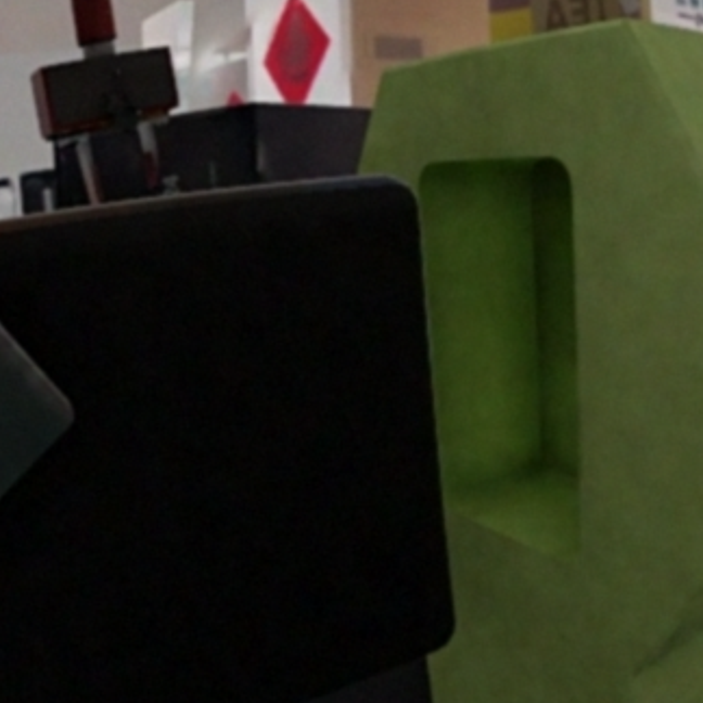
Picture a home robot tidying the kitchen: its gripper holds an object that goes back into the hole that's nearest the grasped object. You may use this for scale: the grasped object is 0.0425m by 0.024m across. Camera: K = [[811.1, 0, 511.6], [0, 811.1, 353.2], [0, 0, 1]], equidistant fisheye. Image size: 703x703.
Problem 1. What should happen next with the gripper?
Swing the object's rear end 5 degrees closer to the camera, pivoting on its leading end. Move the object 1.8 mm up in the image and 4.6 mm farther from the camera. Then slide it straight in.
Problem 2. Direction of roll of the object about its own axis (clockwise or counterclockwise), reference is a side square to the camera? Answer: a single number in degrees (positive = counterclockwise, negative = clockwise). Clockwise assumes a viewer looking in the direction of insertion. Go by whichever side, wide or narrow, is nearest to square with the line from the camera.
-18
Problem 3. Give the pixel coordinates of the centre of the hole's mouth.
(494, 357)
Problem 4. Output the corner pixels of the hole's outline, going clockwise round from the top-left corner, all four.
(416, 162), (570, 154), (581, 569), (440, 505)
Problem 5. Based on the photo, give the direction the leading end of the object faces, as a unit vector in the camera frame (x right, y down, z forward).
[0.80, -0.18, 0.57]
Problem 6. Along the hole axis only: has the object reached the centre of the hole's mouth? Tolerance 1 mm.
no
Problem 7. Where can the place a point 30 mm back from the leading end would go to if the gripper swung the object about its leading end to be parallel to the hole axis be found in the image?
(70, 486)
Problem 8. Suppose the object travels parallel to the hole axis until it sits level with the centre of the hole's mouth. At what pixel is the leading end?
(524, 366)
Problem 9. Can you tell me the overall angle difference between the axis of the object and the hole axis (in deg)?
5 degrees
